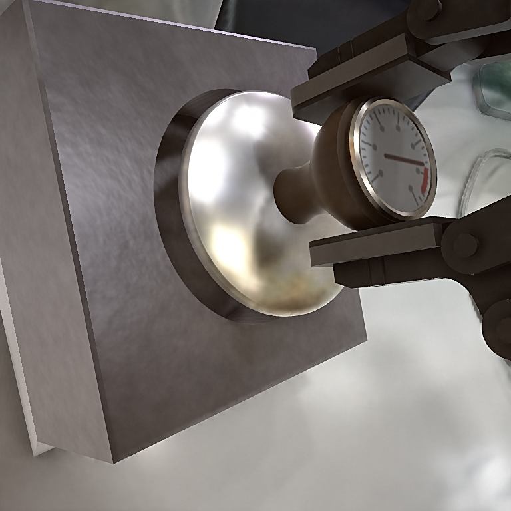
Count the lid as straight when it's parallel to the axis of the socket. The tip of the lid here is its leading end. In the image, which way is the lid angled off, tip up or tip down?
Tip down

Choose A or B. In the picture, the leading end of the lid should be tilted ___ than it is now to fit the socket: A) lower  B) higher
B

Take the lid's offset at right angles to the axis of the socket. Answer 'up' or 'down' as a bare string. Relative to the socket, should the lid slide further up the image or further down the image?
up

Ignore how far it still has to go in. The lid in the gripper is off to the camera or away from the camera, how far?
Away from the camera, 3.8 mm.

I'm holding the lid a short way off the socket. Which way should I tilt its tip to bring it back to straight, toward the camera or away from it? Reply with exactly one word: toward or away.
toward
